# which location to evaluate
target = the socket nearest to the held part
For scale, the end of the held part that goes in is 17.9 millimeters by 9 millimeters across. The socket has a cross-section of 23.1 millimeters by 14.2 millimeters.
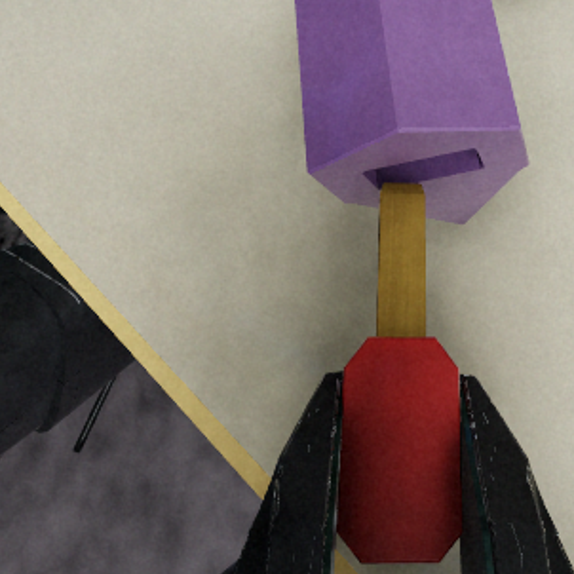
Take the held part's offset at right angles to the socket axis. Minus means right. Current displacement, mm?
4.9 mm

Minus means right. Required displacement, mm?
-4.9 mm

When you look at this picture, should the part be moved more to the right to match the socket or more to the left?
right

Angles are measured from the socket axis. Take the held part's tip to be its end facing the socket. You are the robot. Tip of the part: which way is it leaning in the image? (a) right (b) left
a
